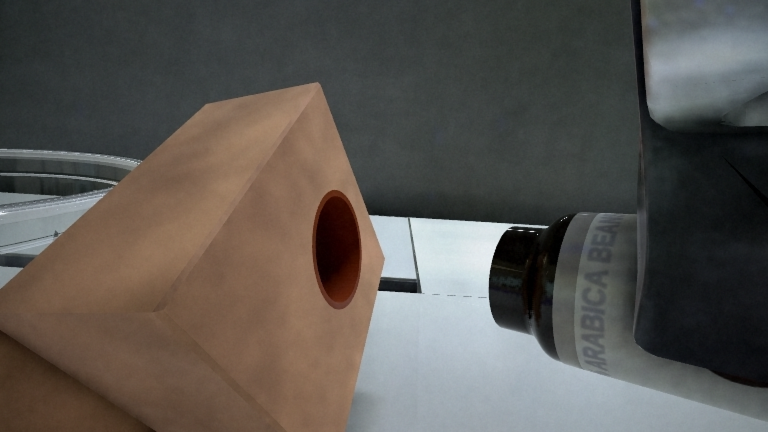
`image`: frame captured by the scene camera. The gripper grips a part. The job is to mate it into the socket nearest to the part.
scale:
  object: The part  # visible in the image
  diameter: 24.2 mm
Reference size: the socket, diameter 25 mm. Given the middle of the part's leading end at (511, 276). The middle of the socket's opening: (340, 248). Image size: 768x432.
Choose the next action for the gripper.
Swing the part's back end 9° up in the image and 23° away from the camera, pivoting on its leading end. Move the part 7 mm up in the image and 11 mm away from the camera. Then guide it straight in.
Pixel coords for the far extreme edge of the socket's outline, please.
(359, 249)
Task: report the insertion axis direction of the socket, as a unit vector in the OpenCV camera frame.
[-0.95, 0.07, 0.30]
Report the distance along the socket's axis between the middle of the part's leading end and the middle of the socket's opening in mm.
38 mm
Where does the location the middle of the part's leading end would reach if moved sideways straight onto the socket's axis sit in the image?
(508, 239)
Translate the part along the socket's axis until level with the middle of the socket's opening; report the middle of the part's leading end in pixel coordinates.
(319, 282)
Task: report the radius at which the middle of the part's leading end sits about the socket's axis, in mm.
13 mm
